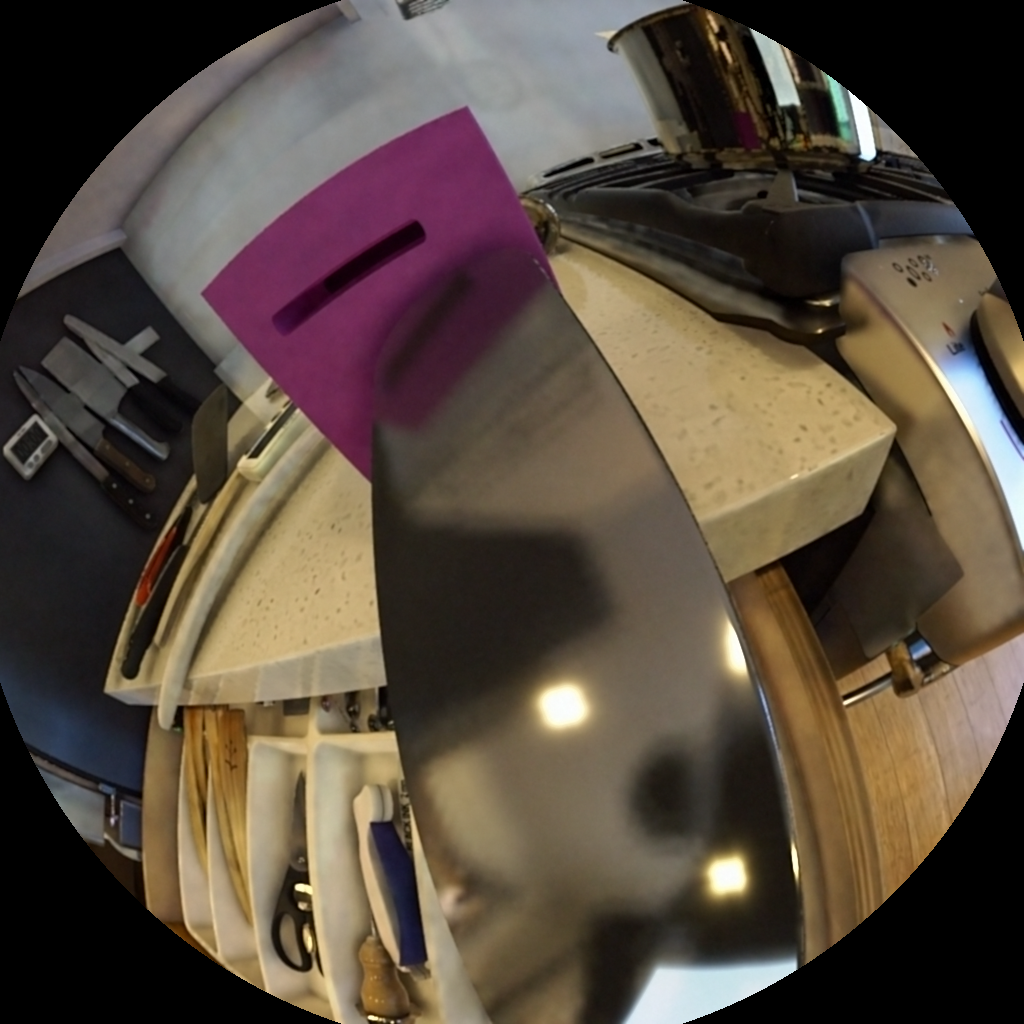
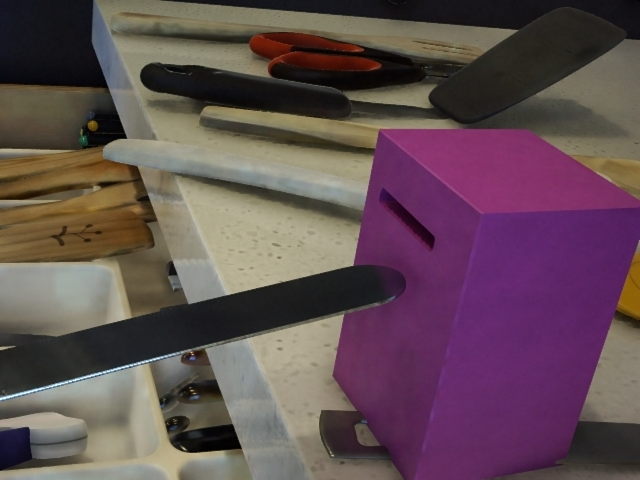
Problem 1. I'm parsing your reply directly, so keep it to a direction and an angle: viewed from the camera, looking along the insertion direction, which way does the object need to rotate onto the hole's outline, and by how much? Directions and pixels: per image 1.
clockwise 11°
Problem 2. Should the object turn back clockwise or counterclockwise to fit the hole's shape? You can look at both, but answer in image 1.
clockwise
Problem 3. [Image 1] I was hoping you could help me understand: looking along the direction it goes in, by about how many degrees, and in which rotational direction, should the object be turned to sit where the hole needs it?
11° clockwise
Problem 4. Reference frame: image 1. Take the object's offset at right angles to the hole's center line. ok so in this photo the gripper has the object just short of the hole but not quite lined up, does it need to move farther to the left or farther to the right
farther to the left
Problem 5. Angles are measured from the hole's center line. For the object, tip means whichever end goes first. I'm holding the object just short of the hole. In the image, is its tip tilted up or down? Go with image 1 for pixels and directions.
Up
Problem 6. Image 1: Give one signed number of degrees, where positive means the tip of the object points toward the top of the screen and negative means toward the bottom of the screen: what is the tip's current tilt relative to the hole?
15
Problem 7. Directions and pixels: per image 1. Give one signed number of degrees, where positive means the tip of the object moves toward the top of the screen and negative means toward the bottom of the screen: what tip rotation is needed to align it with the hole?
-15
